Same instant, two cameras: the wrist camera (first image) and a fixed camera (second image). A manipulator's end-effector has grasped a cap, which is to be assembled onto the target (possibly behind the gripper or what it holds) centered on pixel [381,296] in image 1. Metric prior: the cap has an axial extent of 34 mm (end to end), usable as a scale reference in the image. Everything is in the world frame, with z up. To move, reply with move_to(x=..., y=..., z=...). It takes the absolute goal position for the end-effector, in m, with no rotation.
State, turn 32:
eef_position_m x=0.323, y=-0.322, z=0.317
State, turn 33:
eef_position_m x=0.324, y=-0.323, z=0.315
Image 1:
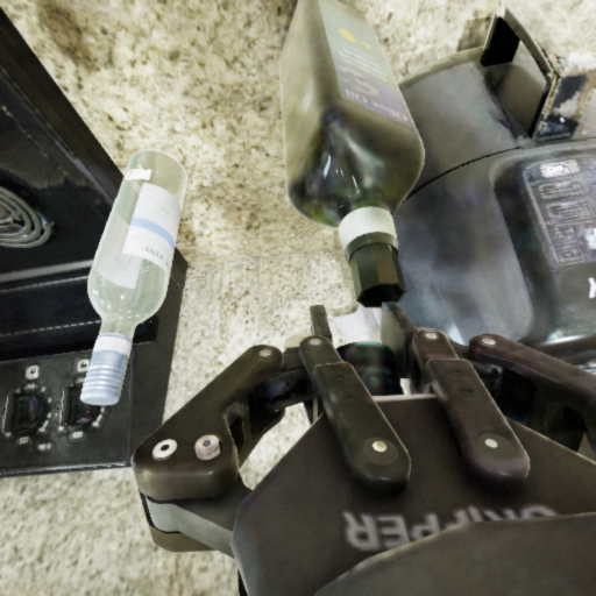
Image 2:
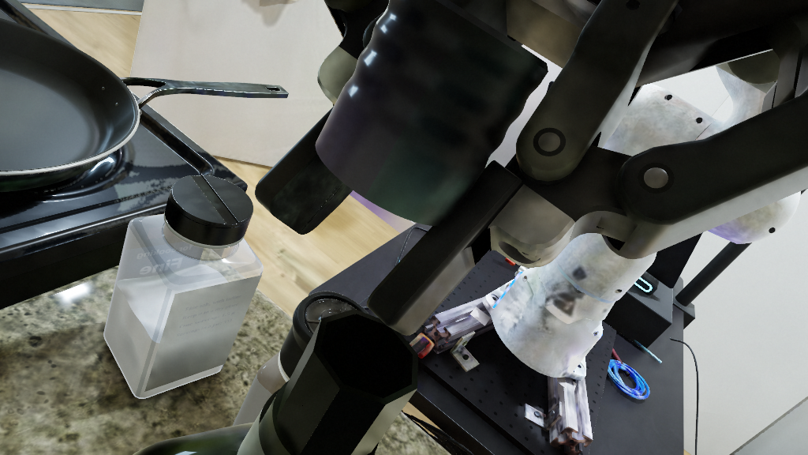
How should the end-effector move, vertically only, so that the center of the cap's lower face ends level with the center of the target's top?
move_to(x=0.324, y=-0.323, z=0.280)

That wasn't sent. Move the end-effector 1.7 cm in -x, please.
move_to(x=0.307, y=-0.323, z=0.315)
